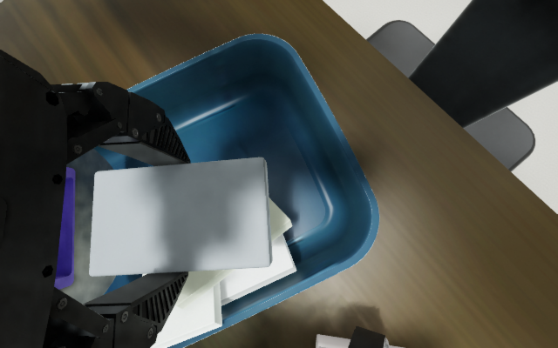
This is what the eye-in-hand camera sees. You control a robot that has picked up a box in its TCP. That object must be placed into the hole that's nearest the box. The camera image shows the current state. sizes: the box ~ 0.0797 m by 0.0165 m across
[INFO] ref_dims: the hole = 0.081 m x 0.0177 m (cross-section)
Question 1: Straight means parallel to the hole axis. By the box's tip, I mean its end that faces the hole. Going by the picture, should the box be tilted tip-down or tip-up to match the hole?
tip-down

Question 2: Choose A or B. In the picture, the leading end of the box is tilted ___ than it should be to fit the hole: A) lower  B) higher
B

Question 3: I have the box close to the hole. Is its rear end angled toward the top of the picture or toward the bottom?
Bottom
